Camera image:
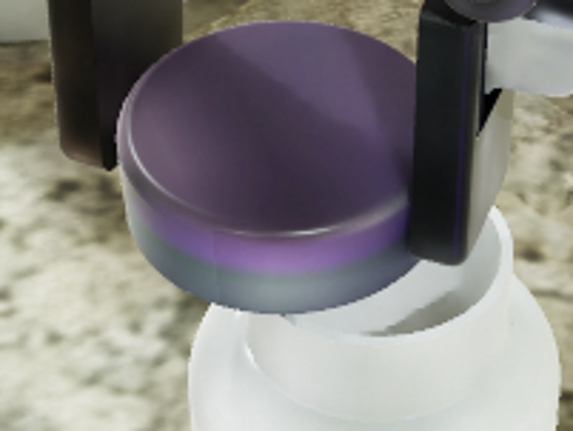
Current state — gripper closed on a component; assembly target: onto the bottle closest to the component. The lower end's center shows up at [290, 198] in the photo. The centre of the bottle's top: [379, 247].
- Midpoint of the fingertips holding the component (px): [292, 175]
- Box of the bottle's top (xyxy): [242, 158, 512, 346]
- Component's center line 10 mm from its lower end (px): [286, 140]
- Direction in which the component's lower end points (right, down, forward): [-0.10, 0.69, 0.71]
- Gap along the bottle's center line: 4.7 mm
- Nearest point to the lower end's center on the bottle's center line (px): [380, 220]

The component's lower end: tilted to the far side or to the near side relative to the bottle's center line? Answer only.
Far side

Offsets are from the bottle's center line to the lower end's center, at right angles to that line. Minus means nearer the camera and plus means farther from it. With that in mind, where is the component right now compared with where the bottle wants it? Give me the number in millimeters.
+4.0 mm

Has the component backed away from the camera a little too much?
Yes
